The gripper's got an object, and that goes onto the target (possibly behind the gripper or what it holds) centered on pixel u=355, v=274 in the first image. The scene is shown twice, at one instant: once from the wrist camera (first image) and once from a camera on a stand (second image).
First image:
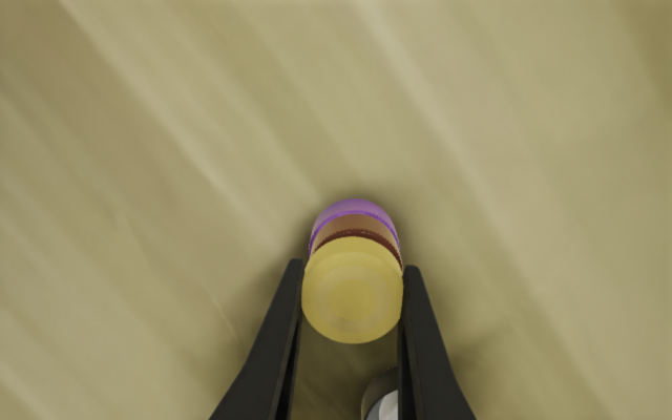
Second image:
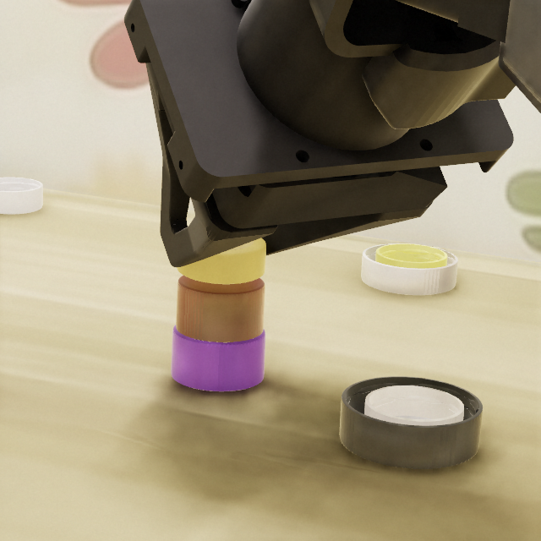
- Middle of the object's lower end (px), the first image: x=352, y=282
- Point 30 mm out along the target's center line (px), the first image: x=357, y=324
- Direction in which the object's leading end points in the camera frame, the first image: [0.05, -0.32, 0.95]
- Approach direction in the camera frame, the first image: [0.03, -0.27, 0.96]
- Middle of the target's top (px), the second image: x=221, y=280
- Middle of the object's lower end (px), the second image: x=220, y=269
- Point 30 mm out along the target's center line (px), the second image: x=224, y=193
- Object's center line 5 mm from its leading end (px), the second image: x=221, y=254
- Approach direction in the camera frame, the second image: [-0.05, 0.96, 0.28]
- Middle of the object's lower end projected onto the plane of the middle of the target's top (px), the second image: x=220, y=281
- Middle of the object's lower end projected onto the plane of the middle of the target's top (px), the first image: x=352, y=276
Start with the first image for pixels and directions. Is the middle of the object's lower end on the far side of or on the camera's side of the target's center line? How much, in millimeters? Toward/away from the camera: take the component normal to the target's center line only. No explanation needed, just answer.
0.5 mm to the far side
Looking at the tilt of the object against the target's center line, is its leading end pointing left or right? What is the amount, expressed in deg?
1° right
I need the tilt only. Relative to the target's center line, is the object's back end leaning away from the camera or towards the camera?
Away
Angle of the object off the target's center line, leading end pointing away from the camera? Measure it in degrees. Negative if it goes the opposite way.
-3
